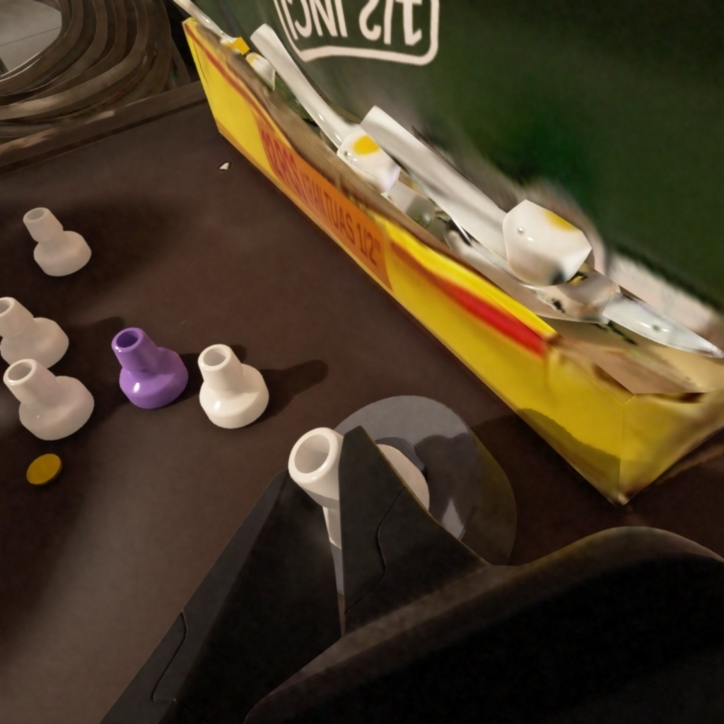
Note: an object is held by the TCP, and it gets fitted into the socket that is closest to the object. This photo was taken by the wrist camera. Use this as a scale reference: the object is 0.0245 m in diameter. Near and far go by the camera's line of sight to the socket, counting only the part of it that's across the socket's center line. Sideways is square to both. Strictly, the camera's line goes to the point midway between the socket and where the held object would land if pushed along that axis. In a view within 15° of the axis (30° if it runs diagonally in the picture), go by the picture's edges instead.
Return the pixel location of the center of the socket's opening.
(379, 484)
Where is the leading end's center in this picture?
(381, 508)
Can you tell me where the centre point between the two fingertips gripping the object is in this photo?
(329, 470)
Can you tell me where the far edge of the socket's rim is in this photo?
(348, 460)
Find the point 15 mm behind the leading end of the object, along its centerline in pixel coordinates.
(347, 481)
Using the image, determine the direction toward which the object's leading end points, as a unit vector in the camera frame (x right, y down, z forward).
[0.51, 0.56, 0.65]
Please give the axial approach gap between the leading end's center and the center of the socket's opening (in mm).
3 mm
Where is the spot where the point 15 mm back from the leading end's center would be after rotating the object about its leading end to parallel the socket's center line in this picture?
(346, 481)
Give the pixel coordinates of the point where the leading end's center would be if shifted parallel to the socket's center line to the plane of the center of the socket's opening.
(387, 513)
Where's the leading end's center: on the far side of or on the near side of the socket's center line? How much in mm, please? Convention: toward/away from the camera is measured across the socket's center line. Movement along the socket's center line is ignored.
Near side, 7 mm
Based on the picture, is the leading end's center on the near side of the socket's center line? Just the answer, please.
Yes
